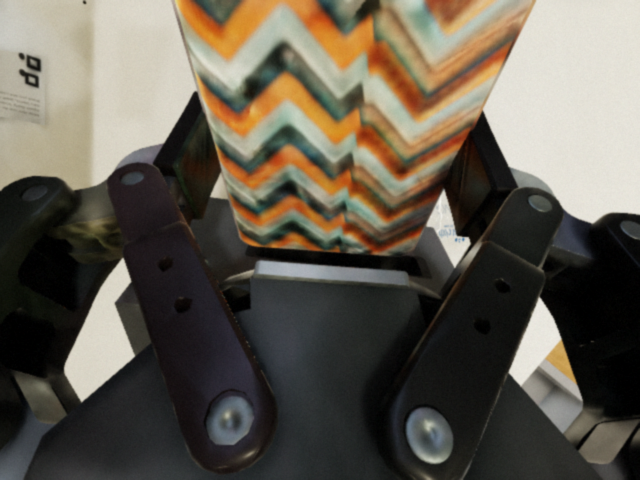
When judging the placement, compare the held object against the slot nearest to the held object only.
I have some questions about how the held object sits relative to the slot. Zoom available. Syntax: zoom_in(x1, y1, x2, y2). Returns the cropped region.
zoom_in(110, 0, 490, 380)
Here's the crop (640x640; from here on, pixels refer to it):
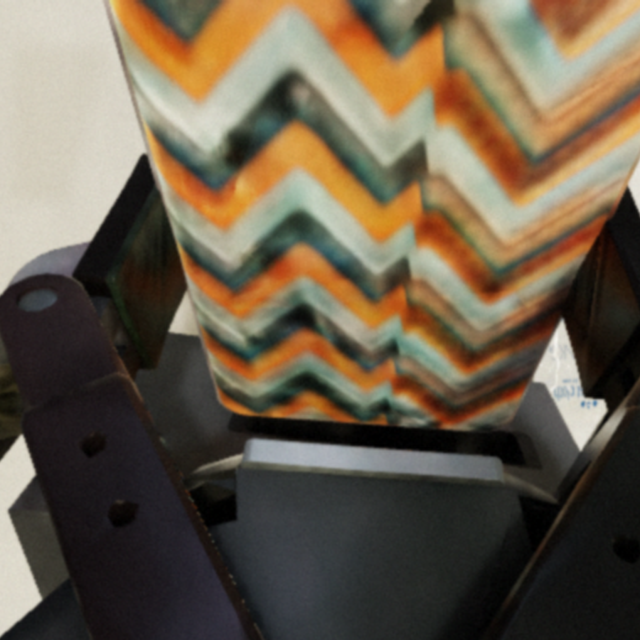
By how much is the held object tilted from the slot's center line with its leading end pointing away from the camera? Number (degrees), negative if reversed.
17
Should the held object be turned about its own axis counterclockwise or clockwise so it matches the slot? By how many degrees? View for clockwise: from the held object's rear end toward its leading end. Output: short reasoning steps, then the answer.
Across its leading end, its midline runs from (235, 397) to (493, 415)
Matched to the slot, that would run from (235, 397) to (493, 414)
So it's rolled about 0°
Answer: 0°
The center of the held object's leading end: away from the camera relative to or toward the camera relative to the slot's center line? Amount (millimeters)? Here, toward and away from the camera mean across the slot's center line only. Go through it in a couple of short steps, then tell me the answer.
Leading end at (364, 406), slot at (387, 432)
Gap along the axis ≈ 6.8 mm
Pushed straight in, it lands at (360, 424)
Its miss has a component of 2.0 px away from the camera
Scale that way ≈ 2.07 px/mm
Offset = 2.0 / 2.07 = 1.0 mm
Answer: away, 1.0 mm
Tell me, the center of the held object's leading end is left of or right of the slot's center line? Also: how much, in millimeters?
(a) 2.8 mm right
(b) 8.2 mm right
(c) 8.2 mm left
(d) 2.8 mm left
c
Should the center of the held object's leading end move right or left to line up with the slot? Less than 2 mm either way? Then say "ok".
right
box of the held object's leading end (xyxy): [230, 378, 496, 435]
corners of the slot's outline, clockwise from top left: (254, 399), (514, 433), (527, 466), (244, 430)
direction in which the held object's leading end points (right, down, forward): [-0.04, 0.61, 0.79]
